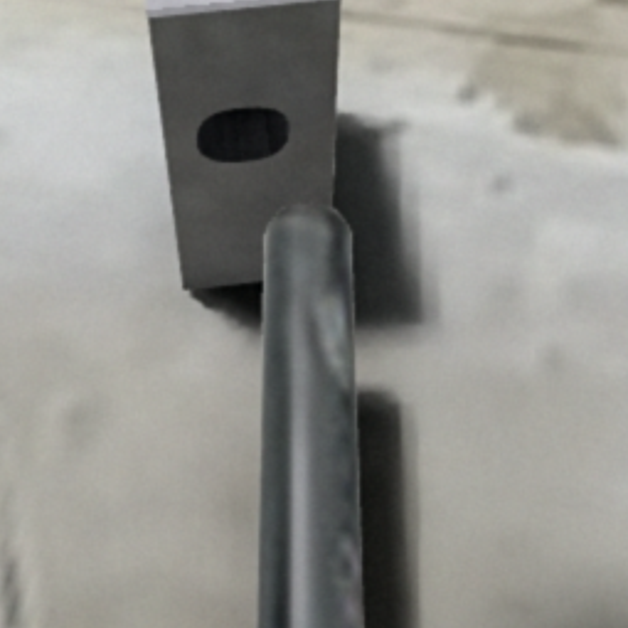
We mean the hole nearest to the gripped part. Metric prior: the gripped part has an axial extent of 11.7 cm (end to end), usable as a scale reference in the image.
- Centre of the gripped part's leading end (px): (307,215)
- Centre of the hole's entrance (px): (243,135)
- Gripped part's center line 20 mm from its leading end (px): (308,422)
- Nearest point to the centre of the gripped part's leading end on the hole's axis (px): (253,214)
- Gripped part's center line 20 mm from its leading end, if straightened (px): (339,413)
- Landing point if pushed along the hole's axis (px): (294,137)
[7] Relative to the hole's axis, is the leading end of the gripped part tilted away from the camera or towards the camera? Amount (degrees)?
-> 5° towards
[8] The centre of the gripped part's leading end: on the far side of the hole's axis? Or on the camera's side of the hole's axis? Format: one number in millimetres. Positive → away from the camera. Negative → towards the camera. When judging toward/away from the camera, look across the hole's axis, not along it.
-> 1.9
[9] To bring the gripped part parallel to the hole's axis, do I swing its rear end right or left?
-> Right
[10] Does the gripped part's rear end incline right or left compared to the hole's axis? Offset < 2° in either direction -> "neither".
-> Left
